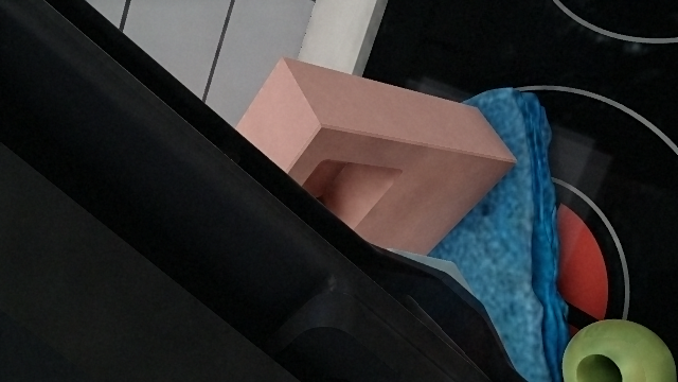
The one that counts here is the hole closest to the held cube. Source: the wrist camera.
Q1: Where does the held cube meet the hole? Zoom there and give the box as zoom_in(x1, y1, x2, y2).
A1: zoom_in(190, 82, 490, 382)
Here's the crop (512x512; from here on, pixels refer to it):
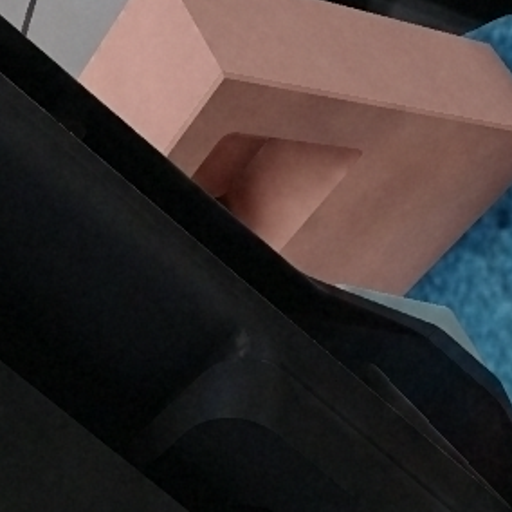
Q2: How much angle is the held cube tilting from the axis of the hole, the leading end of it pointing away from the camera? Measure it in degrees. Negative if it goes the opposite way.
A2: 5
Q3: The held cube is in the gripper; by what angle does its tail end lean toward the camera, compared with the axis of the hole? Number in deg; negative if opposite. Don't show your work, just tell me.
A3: 5
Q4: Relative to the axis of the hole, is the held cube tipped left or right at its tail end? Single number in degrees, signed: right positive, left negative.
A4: -1
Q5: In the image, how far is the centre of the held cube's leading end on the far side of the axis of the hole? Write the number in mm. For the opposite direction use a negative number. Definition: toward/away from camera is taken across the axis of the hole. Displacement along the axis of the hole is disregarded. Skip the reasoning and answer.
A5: 7.0
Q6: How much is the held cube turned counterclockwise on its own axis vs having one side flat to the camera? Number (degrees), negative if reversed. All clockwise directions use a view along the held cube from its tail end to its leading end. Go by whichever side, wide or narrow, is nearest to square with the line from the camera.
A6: 32
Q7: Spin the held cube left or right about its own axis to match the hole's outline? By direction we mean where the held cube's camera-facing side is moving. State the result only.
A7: left
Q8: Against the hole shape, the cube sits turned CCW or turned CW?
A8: CW
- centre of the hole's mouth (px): [245, 208]
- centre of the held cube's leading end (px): [335, 350]
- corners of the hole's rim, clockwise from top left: [227, 130], [366, 150], [260, 273], [121, 268]
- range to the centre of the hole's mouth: 15.8 cm
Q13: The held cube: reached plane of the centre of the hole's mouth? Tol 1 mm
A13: no
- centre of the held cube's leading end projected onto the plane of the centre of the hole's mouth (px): [268, 225]
